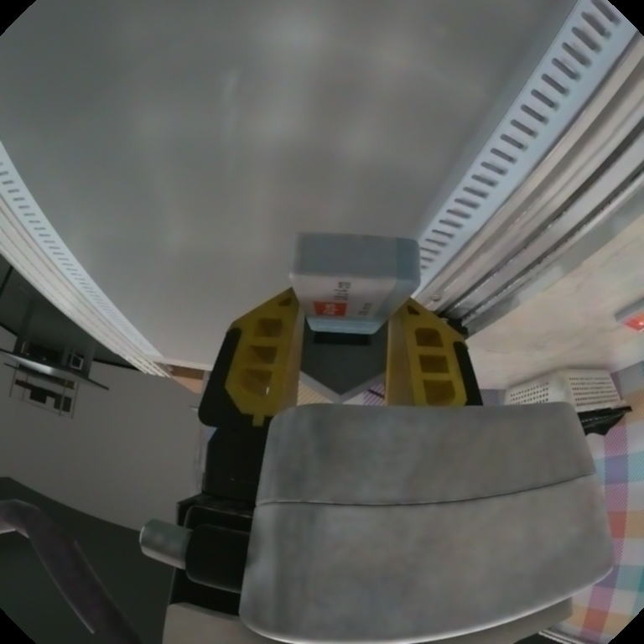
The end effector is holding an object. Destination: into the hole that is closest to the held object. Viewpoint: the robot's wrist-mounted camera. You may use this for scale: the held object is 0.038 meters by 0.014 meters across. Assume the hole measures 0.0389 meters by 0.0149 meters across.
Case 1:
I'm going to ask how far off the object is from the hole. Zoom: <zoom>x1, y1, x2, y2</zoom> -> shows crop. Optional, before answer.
<zoom>190, 70, 510, 390</zoom>
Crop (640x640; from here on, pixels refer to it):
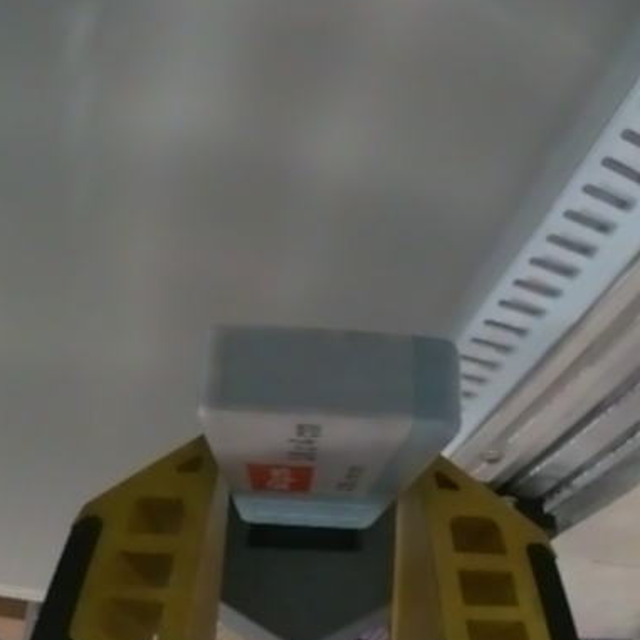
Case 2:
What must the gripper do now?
Swing the object's tail end 14° further from the camera, pivoting on its leading end. Then slide it straight in.
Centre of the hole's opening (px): [304, 528]
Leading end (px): [306, 502]
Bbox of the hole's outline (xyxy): [244, 505, 363, 552]
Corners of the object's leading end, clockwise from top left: [247, 476], [367, 483], [365, 529], [244, 522]
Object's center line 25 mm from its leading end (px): [310, 485]
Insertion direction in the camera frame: [0.02, 0.41, 0.91]
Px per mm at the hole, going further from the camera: 2.8
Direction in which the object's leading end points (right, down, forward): [0.03, 0.18, 0.98]
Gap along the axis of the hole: 20.2 mm
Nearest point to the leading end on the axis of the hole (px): [307, 503]
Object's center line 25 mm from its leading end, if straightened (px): [311, 463]
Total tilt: 14°
